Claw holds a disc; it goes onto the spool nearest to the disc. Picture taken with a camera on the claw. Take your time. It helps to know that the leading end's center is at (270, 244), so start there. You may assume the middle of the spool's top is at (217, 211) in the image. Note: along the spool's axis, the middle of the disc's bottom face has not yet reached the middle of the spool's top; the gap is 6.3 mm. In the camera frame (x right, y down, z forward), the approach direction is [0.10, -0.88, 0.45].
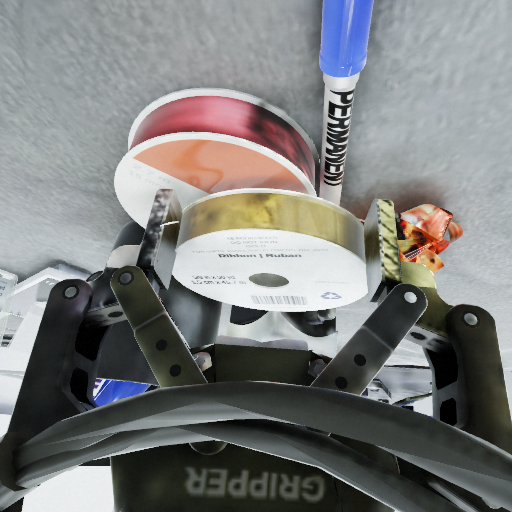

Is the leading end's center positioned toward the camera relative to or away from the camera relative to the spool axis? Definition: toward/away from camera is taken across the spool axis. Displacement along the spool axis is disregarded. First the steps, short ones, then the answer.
Leading end at (270, 244), spool at (217, 211)
Gap along the axis ≈ 6.3 mm
Pushed straight on, it lands at (271, 234)
Its miss has a component of 15.2 px away from the camera
Scale that way ≈ 1.03 px/mm
Offset = 15.2 / 1.03 = 14.8 mm
Answer: away

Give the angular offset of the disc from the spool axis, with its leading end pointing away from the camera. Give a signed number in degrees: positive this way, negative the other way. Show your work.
If it were straight, the disc would be seen about 61° from end-on
It's seen about 62° from end-on
Its rear end leans 62 - 61 = 1° away from the camera, so its leading end points toward the camera
Answer: -1

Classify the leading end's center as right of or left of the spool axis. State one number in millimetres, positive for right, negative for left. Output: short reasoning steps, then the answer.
Leading end at (270, 244), spool at (217, 211)
Gap along the axis ≈ 6.3 mm
Pushed straight on, it lands at (271, 234)
Its miss has a component of 56.7 px right
Scale that way ≈ 1.95 px/mm
Offset = 56.7 / 1.95 = 29.1 mm
Answer: 29.1

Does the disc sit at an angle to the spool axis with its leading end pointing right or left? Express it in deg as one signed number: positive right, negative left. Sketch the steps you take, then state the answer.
Leading end at (270, 244)
20 mm back along its center line: (266, 279)
If it were straight, that would be at (267, 279)
The difference has a component of 0.1 px right
At about 1.99 px/mm, that's 0.1 / 1.99 = 0.1 mm
Its rear end leans asin(0.1 / 20) = 0° that way
Answer: 0
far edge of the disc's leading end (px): (260, 278)
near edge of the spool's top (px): (217, 136)
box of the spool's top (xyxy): [114, 135, 318, 257]
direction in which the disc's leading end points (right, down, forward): [0.10, -0.90, 0.43]
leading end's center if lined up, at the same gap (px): (215, 221)
